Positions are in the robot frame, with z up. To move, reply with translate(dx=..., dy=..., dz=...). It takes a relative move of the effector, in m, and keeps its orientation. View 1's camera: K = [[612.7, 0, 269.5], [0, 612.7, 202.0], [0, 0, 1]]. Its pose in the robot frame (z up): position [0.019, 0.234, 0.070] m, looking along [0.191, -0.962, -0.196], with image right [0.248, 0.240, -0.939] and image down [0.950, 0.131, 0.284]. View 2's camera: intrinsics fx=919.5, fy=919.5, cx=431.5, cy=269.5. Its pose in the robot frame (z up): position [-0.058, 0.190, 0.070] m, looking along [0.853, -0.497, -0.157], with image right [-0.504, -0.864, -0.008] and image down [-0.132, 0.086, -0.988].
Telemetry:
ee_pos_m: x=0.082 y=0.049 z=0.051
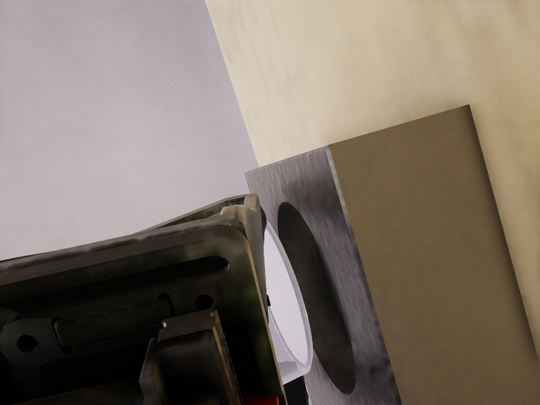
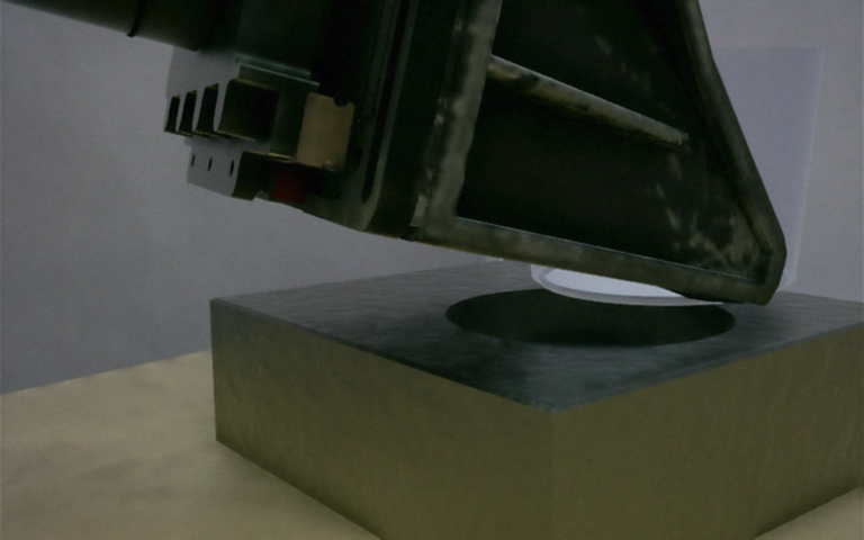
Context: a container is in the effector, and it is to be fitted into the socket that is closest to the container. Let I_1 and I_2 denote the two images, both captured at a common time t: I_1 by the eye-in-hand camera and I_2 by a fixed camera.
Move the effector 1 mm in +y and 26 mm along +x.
translate(dx=0.026, dy=0.001, dz=0.000)
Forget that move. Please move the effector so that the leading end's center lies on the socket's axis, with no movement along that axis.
translate(dx=-0.002, dy=0.021, dz=0.000)
